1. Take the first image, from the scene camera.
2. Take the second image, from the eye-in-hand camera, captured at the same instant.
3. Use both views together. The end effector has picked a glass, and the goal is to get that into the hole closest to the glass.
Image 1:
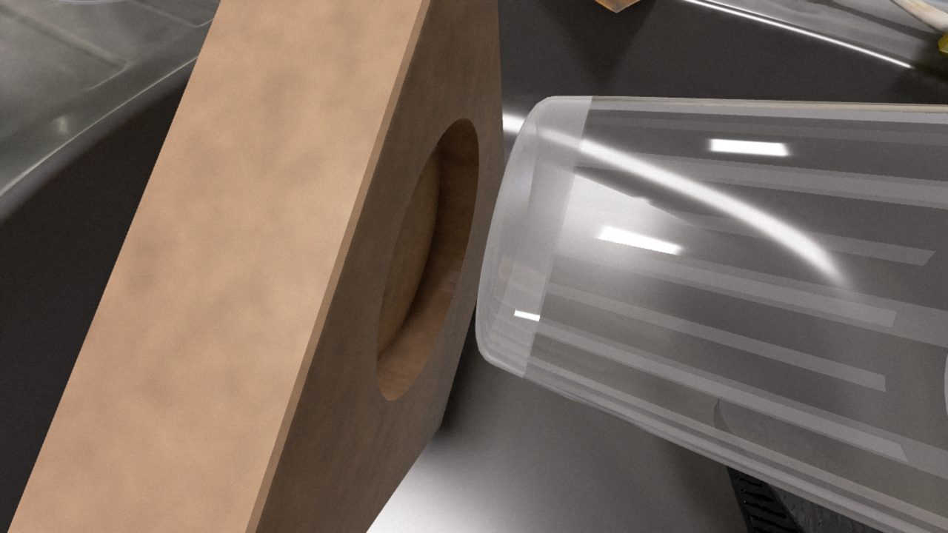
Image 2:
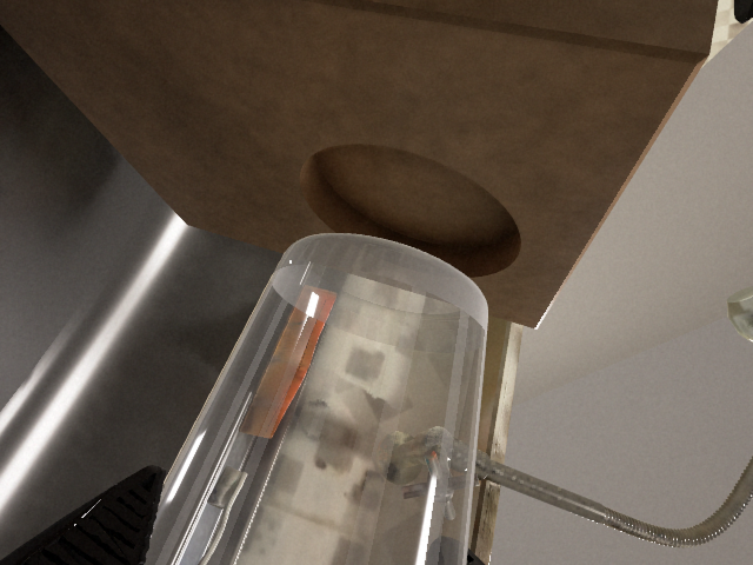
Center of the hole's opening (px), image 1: (439, 261)
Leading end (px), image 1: (509, 232)
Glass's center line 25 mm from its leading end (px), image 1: (613, 255)
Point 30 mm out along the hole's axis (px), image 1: (561, 295)
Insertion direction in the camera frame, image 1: [-0.96, -0.26, 0.13]
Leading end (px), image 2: (386, 279)
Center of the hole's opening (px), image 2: (405, 222)
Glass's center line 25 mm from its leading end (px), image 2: (363, 357)
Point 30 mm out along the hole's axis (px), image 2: (369, 314)
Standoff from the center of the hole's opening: 14.4 mm
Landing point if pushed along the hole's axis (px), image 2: (402, 239)
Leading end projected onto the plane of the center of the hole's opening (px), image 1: (454, 218)
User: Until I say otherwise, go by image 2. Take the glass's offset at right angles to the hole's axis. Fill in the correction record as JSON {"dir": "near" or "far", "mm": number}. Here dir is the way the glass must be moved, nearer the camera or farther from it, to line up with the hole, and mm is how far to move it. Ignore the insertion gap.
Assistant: {"dir": "near", "mm": 11.9}
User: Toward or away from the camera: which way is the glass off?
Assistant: Away from the camera
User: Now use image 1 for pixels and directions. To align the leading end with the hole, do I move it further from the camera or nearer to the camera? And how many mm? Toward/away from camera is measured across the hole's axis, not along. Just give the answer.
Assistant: 3.7 mm nearer
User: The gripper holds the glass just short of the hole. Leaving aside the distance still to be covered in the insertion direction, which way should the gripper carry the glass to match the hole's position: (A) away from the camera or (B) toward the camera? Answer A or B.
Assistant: B
